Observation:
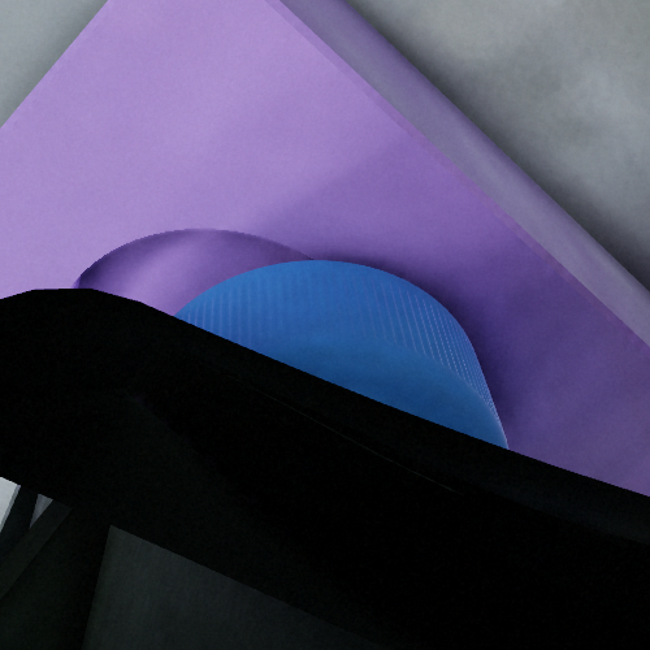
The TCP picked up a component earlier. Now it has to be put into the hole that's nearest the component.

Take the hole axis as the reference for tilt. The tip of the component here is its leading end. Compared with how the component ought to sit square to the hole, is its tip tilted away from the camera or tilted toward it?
Away from the camera
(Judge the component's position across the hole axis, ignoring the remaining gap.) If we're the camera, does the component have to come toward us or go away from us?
away from us
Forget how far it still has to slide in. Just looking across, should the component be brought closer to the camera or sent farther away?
farther away
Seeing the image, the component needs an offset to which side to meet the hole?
The left
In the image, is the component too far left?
No
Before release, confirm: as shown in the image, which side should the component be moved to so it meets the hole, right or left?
Left
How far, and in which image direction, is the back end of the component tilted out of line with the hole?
9° to the right
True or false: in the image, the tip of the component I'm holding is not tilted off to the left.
False
